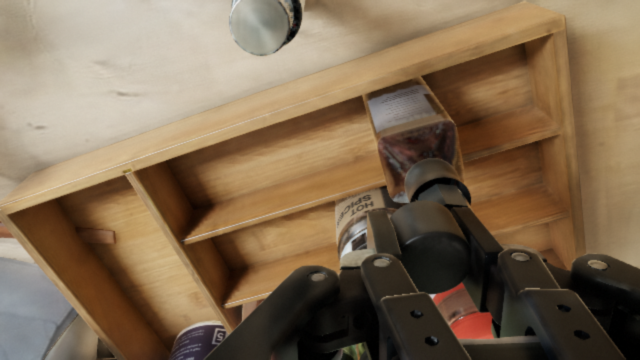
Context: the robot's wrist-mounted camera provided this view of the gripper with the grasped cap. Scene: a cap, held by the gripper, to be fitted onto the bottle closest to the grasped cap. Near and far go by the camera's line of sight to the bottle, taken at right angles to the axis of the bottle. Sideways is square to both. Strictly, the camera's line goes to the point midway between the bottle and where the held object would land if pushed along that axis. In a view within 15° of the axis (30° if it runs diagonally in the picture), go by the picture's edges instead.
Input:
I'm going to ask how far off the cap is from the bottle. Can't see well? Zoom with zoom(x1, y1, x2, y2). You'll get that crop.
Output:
zoom(310, 120, 530, 340)
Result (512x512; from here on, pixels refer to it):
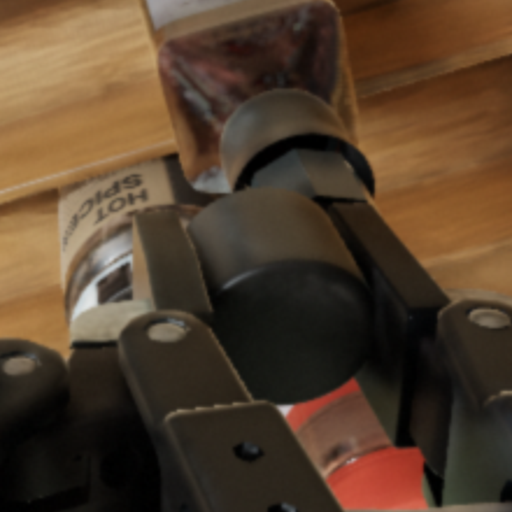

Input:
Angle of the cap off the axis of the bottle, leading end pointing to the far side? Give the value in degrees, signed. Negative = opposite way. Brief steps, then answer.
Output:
If it were straight, the cap would be seen about 37° from end-on
It's seen about 38° from end-on
Its tail end leans 38 - 37 = 1° to the far side, so its leading end points to the near side
Answer: -1

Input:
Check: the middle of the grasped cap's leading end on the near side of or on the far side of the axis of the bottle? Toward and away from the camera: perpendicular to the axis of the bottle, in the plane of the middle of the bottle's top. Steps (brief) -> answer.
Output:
Leading end at x=256, y=255, bottle at x=326, y=248
Gap along the axis ≈ 7.3 mm
Pushed straight on, it lands at x=247, y=230
Its miss has a component of 44.1 px to the near side
Scale that way ≈ 4.87 px/mm
Offset = 44.1 / 4.87 = 9.1 mm
Answer: Near side

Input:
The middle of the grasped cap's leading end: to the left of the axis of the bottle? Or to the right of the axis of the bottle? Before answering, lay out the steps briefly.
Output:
Leading end at x=256, y=255, bottle at x=326, y=248
Gap along the axis ≈ 7.3 mm
Pushed straight on, it lands at x=247, y=230
Its miss has a component of 66.3 px left
Scale that way ≈ 6.1 px/mm
Offset = 66.3 / 6.1 = 10.9 mm
Answer: Left
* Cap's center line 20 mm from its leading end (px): x=286, y=337
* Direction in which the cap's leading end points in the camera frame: [-0.02, -0.49, 0.87]
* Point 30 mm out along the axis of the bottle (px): x=380, y=368
